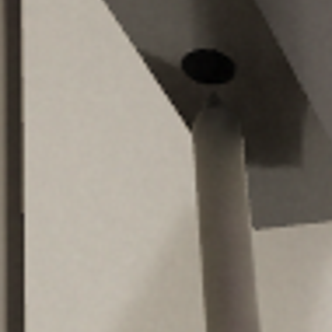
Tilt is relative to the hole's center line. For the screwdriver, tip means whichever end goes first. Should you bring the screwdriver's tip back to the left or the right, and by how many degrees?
The right, 8°
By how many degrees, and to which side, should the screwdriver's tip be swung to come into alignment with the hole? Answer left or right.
8 degrees, right
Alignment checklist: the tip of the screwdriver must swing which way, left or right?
right
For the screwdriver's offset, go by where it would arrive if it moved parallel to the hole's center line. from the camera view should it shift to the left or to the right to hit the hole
to the left
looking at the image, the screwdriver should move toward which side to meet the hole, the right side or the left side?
the left side
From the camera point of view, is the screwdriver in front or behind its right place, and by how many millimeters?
Behind, 3.1 mm
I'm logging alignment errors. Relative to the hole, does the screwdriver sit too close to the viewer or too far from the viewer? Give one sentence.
It sits too far from the viewer.
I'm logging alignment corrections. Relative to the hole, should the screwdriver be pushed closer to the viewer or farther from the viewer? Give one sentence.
It should be pushed closer to the viewer.
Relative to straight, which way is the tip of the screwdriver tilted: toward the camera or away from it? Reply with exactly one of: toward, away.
away
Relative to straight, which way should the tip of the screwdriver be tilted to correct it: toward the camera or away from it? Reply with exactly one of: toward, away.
toward
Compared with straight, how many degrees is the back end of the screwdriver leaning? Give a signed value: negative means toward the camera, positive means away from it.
-18°
